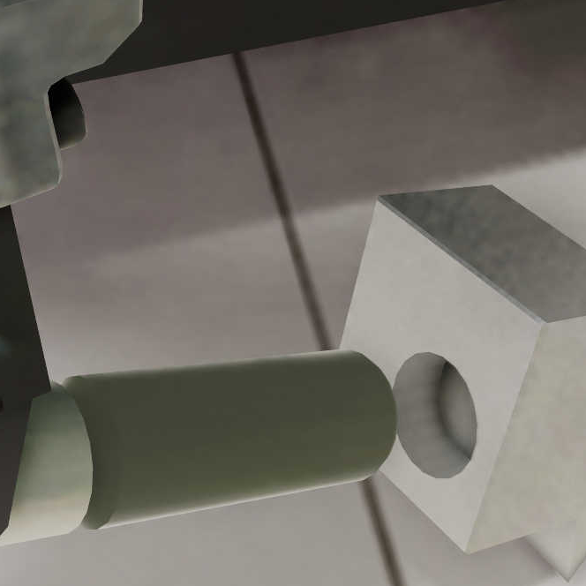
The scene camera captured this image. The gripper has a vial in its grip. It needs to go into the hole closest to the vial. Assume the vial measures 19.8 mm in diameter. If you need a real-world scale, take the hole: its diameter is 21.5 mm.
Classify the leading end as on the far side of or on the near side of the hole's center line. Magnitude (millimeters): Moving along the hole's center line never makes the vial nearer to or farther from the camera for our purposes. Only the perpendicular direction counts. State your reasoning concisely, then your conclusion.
Leading end at (358, 413), hole at (432, 415)
Gap along the axis ≈ 23.1 mm
Pushed straight in, it lands at (471, 388)
Its miss has a component of 43.5 px to the near side
Scale that way ≈ 3.95 px/mm
Offset = 43.5 / 3.95 = 11.0 mm
Final answer: near side, 11.0 mm
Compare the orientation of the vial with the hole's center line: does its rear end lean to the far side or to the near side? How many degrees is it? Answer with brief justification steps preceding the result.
Leading end at (358, 413)
50 mm back along its center line: (59, 456)
If it were straight, that would be at (52, 480)
The difference has a component of 10.4 px to the near side
At about 3.23 px/mm, that's 10.4 / 3.23 = 3.2 mm
Its rear end leans asin(3.2 / 50) = 4° that way, so its leading end points to the far side
Final answer: near side, 4°
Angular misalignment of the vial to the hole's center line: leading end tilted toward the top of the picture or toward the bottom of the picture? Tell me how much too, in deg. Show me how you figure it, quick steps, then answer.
Leading end at (358, 413)
50 mm back along its center line: (59, 456)
If it were straight, that would be at (52, 480)
The difference has a component of 22.5 px toward the top of the picture
At about 7.85 px/mm, that's 22.5 / 7.85 = 2.9 mm
Its rear end leans asin(2.9 / 50) = 3° that way, so its leading end points toward the bottom of the picture
Final answer: down, 3°
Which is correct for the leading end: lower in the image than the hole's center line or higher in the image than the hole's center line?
higher
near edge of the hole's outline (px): (474, 406)
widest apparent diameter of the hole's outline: 128 px
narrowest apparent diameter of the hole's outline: 81 px
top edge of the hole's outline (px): (418, 352)
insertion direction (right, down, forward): [0.78, -0.16, 0.60]
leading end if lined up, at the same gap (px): (322, 441)
